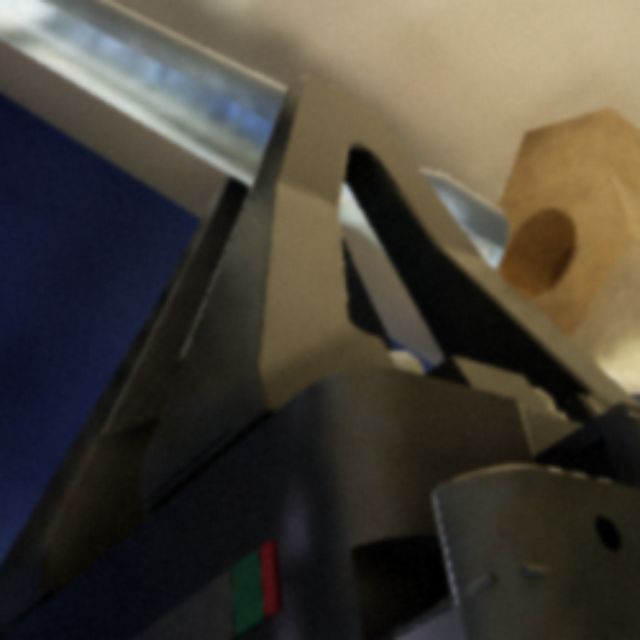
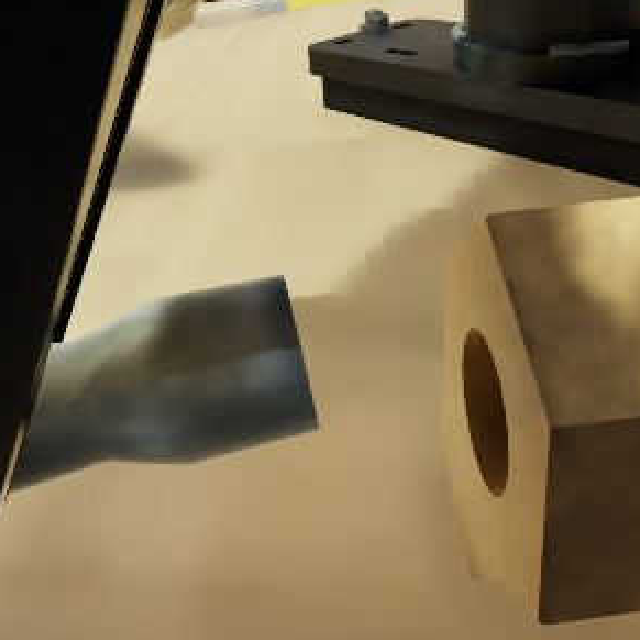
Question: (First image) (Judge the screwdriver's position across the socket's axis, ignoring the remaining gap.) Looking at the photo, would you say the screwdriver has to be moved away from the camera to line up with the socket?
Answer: Yes

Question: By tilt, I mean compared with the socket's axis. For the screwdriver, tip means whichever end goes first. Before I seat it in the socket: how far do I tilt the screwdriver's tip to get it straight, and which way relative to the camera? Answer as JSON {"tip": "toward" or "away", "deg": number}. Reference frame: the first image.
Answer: {"tip": "away", "deg": 6}

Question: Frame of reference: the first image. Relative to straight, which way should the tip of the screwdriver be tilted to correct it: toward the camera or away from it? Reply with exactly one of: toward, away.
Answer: away

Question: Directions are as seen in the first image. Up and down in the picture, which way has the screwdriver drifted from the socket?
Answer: Down

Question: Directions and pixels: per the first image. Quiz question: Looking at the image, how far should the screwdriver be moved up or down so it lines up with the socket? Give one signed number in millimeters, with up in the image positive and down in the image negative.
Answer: +6 mm
